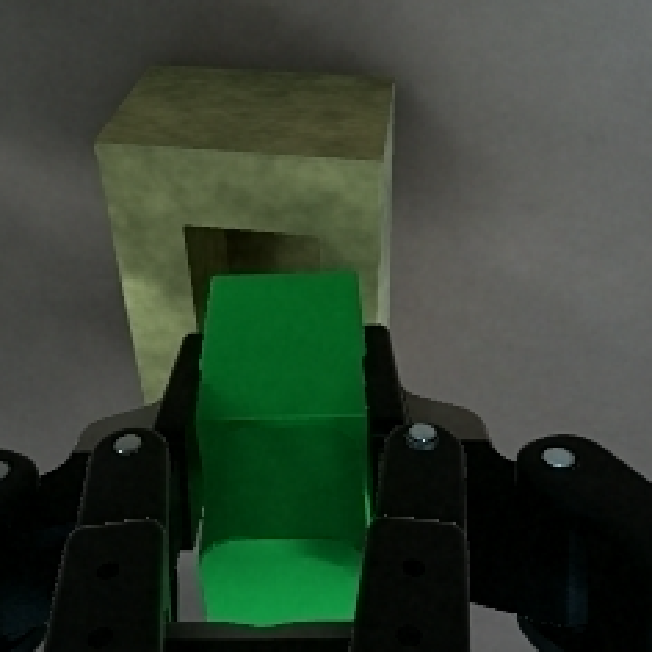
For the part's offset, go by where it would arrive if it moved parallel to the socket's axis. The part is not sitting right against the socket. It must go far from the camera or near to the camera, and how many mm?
Far from the camera, by 2.0 mm.
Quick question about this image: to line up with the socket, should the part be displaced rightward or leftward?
It should be displaced leftward.
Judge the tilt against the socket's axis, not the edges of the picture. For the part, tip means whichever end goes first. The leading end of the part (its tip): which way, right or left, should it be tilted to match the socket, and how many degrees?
Right, 10°
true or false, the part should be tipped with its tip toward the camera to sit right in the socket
true
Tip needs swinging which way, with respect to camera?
Toward the camera.
